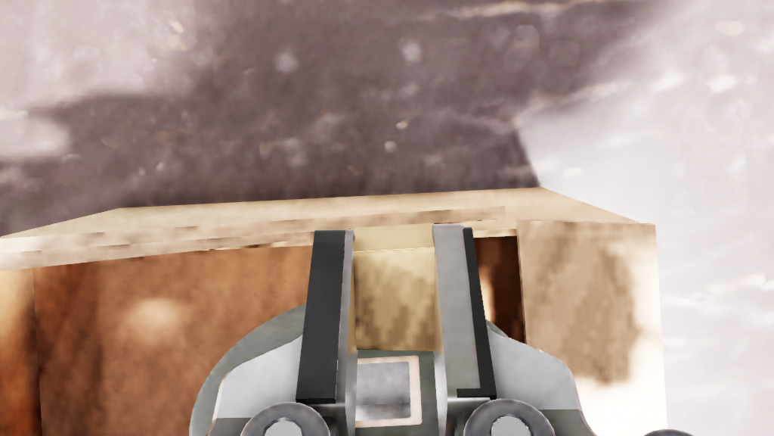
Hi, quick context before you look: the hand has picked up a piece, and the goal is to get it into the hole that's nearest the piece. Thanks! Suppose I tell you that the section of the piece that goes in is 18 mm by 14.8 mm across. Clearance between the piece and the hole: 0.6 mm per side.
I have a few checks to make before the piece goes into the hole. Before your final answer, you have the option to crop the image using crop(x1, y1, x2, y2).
crop(280, 146, 570, 436)
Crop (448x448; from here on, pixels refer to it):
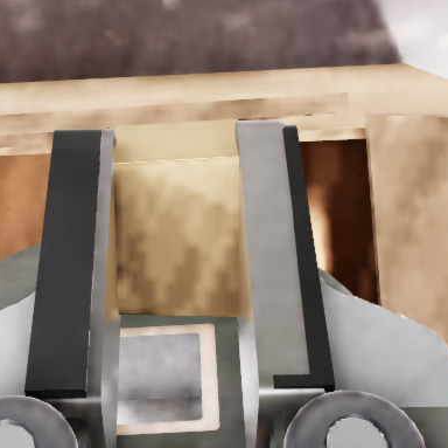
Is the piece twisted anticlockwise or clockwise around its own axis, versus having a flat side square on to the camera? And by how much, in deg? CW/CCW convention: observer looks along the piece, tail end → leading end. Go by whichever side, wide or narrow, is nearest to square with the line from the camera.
0°
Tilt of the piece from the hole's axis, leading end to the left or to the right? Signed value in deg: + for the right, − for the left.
-6
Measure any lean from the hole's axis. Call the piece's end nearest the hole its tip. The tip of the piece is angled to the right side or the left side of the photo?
It is angled to the left side.
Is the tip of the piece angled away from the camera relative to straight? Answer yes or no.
no
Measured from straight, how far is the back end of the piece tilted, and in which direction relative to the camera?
12°, away from the camera
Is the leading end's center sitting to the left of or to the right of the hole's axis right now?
right
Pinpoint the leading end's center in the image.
(179, 288)
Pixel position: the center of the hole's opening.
(128, 378)
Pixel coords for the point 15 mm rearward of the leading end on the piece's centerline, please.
(181, 176)
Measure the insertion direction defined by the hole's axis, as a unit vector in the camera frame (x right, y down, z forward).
[0.08, 0.87, 0.49]
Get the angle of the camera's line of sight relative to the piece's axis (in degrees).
63
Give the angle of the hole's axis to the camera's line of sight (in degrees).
46
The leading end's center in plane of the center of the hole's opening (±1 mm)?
no
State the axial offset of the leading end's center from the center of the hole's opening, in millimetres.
14
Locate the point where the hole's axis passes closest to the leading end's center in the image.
(118, 294)
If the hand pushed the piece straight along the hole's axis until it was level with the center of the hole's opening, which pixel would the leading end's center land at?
(186, 372)
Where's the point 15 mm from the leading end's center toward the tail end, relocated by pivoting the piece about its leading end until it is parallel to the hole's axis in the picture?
(169, 189)
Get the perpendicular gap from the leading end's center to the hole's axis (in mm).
8
